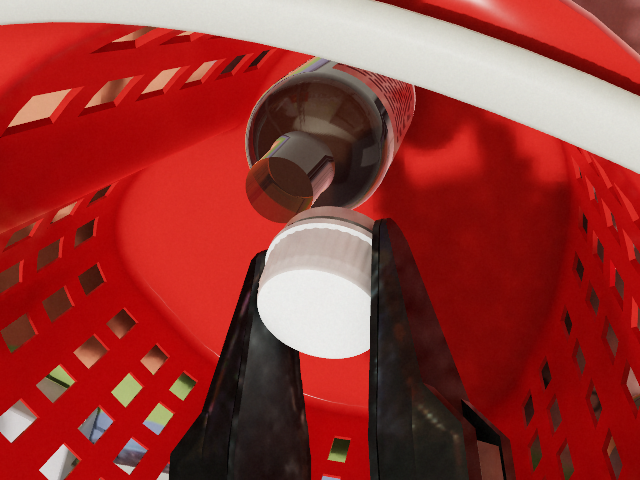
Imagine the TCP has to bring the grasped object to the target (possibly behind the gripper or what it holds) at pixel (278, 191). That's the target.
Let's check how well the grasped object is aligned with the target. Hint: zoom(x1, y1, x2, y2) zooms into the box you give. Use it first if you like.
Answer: zoom(190, 80, 550, 440)
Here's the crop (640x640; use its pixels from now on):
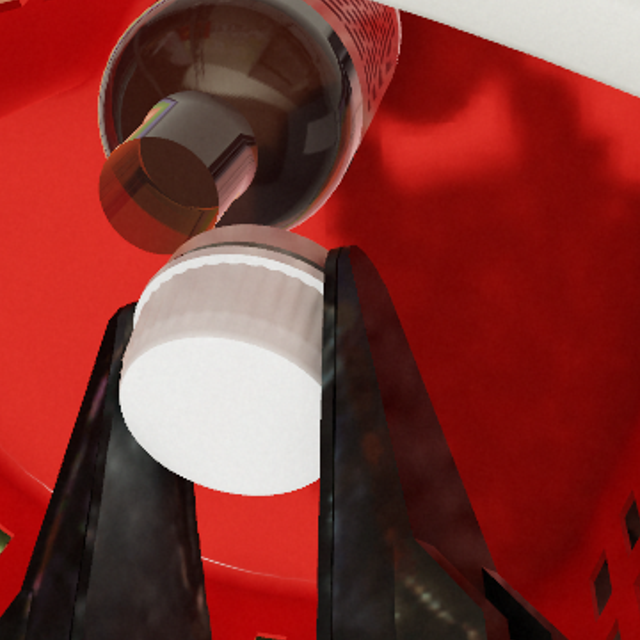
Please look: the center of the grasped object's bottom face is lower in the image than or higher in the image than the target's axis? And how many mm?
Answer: lower, 3.3 mm
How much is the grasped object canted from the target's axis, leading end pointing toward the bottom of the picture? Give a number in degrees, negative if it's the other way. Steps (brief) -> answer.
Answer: Leading end at (264, 308)
10 mm back along its center line: (241, 380)
If it were straight, that would be at (238, 359)
The difference has a component of 22.2 px toward the bottom of the picture
At about 9.41 px/mm, that's 22.2 / 9.41 = 2.4 mm
Its back end leans asin(2.4 / 10) = 14° that way, so its leading end points toward the top of the picture
=> -14
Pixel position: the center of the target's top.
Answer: (158, 197)
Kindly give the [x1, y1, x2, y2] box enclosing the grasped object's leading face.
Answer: [159, 221, 372, 385]
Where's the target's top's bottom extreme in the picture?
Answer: (159, 255)
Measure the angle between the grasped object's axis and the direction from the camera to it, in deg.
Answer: 43 degrees
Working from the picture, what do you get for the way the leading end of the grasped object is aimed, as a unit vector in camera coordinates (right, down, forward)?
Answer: [0.23, -0.64, 0.73]
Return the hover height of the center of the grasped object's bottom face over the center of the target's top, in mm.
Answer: 16.7 mm
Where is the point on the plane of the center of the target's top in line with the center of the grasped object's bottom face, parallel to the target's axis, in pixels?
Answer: (298, 239)
